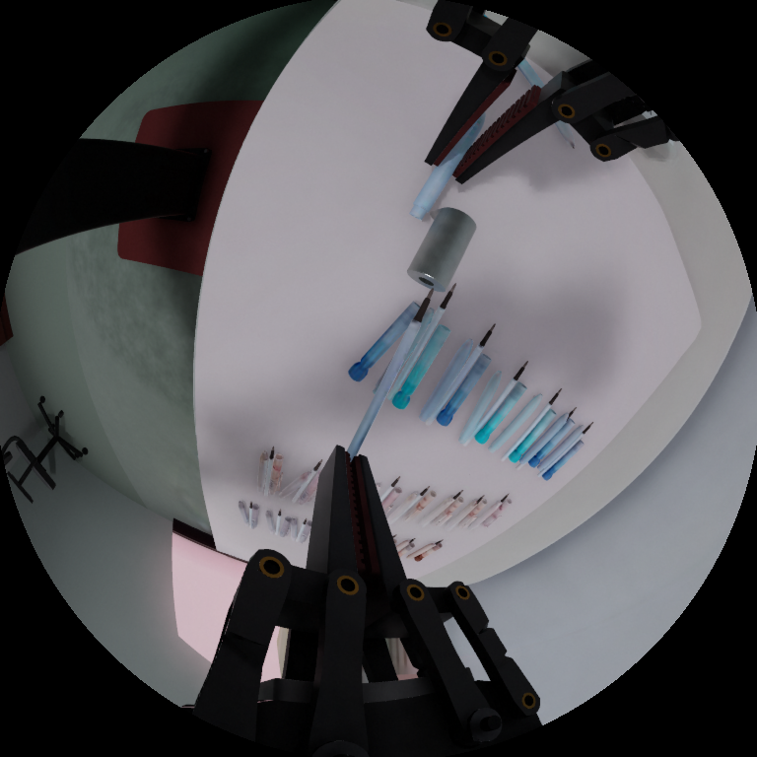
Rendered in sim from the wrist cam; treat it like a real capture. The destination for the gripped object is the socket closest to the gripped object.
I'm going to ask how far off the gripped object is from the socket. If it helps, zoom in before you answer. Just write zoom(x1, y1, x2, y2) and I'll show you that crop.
zoom(380, 250, 480, 350)
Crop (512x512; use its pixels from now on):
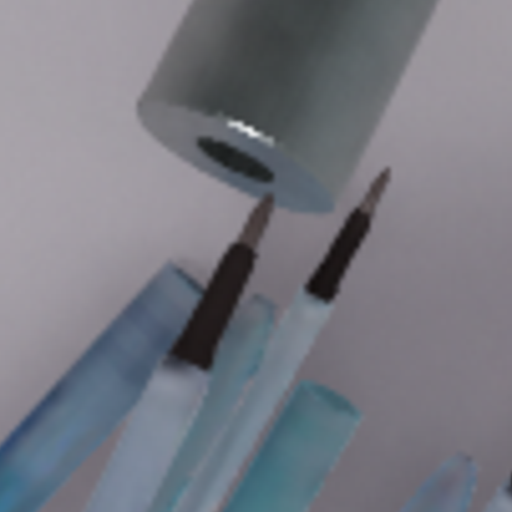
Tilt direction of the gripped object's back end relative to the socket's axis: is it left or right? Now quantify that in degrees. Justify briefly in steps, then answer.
Leading end at (271, 193)
30 mm back along its center line: (146, 448)
If it were straight, that would be at (140, 451)
The difference has a component of 4.1 px right
At about 10.11 px/mm, that's 4.1 / 10.11 = 0.4 mm
Its back end leans asin(0.4 / 30) = 1° that way, so its leading end points left
=> right, 1 degree
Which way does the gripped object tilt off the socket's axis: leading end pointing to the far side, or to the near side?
far side
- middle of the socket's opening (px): (234, 160)
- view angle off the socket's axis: 75 degrees
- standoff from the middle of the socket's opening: 1.7 mm
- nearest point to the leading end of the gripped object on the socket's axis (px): (227, 173)
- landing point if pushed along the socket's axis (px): (278, 179)
